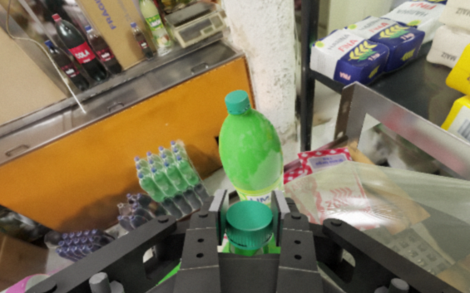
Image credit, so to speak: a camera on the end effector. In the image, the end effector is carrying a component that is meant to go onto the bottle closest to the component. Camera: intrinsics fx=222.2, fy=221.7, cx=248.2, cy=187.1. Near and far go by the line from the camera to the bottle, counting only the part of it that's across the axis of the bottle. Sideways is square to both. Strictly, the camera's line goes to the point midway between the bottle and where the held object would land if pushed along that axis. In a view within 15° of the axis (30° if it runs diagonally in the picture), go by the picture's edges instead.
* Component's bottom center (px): [249, 231]
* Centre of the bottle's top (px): [244, 243]
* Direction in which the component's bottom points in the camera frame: [0.00, 0.83, 0.56]
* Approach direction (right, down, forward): [0.20, 0.58, 0.79]
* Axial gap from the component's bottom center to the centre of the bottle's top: 18.7 mm
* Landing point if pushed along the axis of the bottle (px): [254, 242]
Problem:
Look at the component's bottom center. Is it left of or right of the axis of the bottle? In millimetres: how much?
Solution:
6.7 mm right
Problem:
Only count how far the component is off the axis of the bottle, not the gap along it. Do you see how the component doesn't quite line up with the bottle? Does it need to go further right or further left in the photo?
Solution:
It needs to go further left.
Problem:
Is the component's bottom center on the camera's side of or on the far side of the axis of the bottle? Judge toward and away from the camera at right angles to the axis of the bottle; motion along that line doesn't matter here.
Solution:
Camera's side
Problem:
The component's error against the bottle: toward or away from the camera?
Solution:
Toward
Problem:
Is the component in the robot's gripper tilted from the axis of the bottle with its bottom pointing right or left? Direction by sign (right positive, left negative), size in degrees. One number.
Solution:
-18
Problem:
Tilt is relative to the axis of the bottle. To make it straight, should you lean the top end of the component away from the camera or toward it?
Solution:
toward
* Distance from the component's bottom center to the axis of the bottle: 7.5 mm
